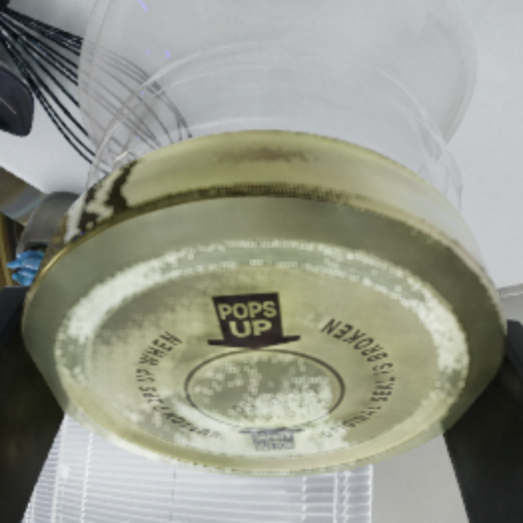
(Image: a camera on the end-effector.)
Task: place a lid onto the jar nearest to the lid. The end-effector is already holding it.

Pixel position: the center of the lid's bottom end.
x=263, y=334
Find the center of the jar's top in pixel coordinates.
x=273, y=258
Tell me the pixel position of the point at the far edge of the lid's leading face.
x=262, y=430
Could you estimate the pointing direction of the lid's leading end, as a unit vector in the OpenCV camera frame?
[0.08, -0.80, 0.60]
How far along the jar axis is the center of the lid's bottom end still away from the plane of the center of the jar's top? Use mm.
13.1 mm
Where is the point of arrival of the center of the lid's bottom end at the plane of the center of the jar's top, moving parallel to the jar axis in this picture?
x=265, y=258
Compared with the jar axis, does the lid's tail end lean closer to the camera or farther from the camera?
Closer
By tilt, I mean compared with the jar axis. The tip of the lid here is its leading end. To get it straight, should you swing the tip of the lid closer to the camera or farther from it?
closer
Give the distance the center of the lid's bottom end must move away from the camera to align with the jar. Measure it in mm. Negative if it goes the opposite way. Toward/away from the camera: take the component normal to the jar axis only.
0.0
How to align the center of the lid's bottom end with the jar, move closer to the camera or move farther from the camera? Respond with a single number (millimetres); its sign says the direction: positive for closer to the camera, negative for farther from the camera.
0.0
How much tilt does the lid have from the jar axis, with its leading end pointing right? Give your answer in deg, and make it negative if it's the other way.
-1
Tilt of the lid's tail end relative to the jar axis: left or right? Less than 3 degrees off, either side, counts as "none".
none
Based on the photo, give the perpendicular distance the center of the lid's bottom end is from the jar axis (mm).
1.3 mm
